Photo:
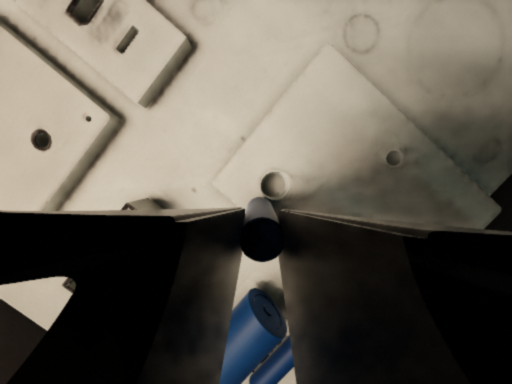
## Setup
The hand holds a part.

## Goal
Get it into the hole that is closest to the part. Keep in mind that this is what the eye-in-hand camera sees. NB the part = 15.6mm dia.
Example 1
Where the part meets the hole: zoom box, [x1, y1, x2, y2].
[190, 150, 300, 260]
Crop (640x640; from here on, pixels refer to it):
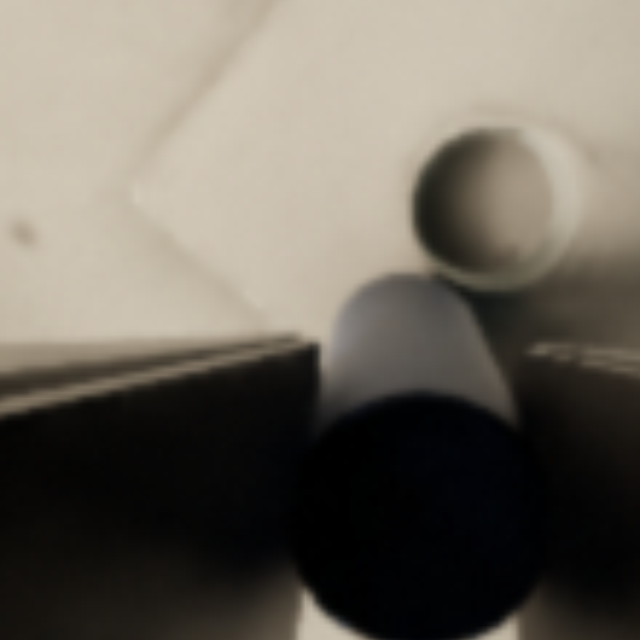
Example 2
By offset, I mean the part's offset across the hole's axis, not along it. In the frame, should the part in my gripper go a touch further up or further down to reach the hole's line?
up
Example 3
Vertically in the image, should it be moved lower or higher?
Higher
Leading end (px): (404, 345)
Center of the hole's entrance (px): (494, 209)
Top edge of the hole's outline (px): (495, 126)
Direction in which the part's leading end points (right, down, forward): [0.00, -0.11, 0.99]
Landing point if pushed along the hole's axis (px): (404, 343)
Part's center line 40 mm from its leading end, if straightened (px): (422, 466)
